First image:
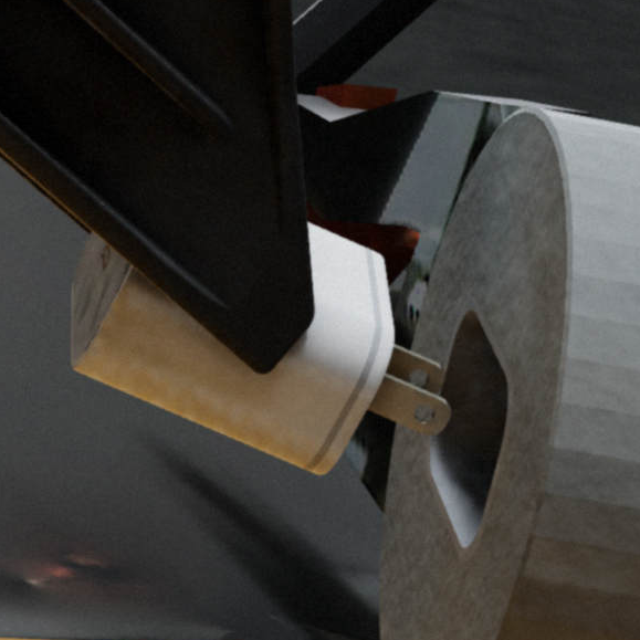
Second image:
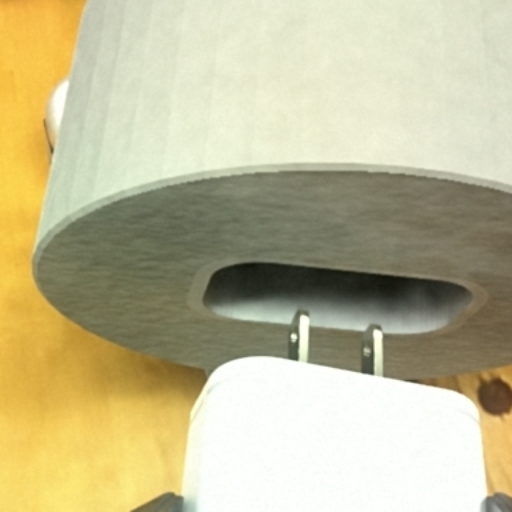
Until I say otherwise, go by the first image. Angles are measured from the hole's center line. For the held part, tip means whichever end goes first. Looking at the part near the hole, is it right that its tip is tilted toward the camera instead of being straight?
No
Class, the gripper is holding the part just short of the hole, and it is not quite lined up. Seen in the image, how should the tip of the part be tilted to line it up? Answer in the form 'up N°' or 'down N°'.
up 12.9°
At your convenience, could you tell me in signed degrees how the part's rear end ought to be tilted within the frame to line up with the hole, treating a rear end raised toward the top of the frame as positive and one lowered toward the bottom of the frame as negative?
-12.9°
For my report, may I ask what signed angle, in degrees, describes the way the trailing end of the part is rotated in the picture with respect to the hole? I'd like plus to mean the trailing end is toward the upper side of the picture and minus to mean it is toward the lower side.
+12.9°
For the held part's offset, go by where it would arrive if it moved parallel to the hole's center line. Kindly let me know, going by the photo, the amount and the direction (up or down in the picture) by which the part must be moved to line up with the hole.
Down, 3 mm
